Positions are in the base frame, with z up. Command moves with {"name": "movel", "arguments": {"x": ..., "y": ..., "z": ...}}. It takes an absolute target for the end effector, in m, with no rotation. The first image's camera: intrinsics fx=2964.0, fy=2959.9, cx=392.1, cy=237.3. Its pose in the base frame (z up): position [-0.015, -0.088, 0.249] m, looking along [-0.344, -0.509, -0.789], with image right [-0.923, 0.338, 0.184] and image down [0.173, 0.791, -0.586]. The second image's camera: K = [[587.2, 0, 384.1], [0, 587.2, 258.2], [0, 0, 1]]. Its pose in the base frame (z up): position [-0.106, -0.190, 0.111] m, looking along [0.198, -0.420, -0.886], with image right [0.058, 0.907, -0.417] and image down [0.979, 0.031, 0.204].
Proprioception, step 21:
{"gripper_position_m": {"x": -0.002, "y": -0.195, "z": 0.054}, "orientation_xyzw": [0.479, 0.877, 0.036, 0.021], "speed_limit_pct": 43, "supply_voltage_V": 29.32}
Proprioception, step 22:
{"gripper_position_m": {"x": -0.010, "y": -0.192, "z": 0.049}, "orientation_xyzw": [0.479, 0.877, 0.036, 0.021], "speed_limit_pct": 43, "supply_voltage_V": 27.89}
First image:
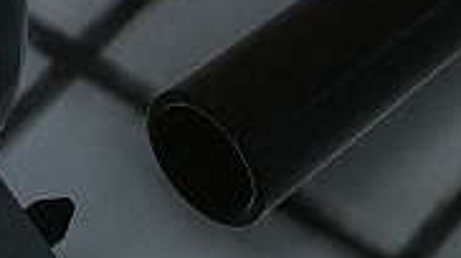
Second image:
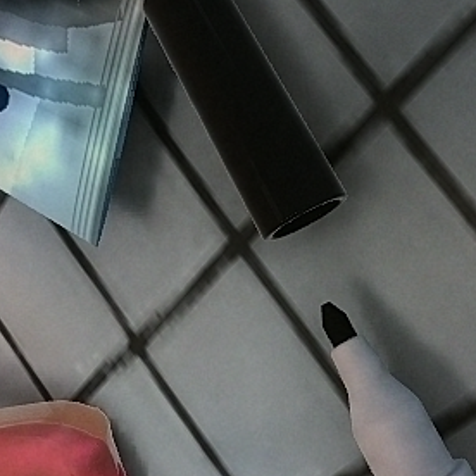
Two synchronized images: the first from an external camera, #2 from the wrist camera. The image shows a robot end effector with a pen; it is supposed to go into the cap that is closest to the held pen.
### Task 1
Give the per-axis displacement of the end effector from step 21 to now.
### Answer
{"x": -0.008, "y": 0.003, "z": -0.005}
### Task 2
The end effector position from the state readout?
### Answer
{"x": -0.010, "y": -0.192, "z": 0.049}
